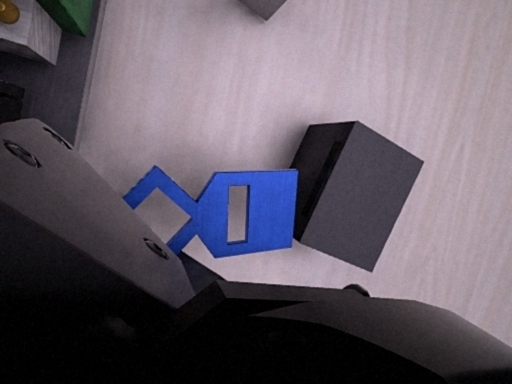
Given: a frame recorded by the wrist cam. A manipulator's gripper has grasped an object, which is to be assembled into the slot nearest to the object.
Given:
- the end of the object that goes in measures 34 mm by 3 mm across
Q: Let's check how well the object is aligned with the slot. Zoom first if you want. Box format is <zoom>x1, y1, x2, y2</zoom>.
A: <zoom>80, 84, 380, 384</zoom>
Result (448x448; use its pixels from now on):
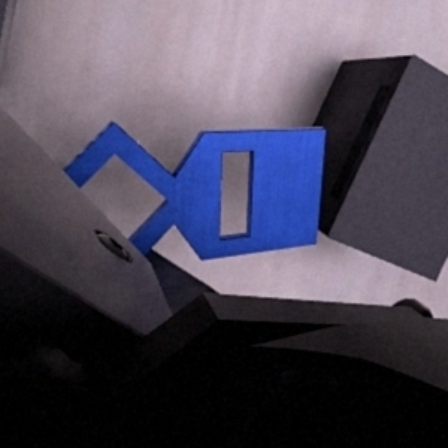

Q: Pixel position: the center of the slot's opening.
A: (359,141)

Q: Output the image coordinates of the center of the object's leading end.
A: (318,187)

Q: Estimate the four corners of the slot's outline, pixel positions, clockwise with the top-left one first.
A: (380,85), (391,85), (338,199), (329,194)

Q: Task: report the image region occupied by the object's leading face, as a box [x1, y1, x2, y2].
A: [312, 127, 326, 244]

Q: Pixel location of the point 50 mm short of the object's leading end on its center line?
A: (139,202)

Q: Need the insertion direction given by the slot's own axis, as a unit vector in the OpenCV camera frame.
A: [0.86, 0.39, 0.34]

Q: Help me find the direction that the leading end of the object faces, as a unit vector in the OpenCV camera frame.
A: [0.91, -0.05, 0.41]

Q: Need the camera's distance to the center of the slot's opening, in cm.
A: 14.7 cm

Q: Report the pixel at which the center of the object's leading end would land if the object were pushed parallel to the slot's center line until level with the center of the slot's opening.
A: (346,199)

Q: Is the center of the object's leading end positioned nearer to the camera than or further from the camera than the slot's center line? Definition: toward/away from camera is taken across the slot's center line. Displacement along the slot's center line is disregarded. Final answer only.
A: nearer

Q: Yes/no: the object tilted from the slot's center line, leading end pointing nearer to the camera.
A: no

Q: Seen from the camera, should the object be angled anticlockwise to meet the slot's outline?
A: Yes

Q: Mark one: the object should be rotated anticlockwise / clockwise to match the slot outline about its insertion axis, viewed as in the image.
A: anticlockwise

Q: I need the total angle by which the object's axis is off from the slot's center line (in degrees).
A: 26 deg
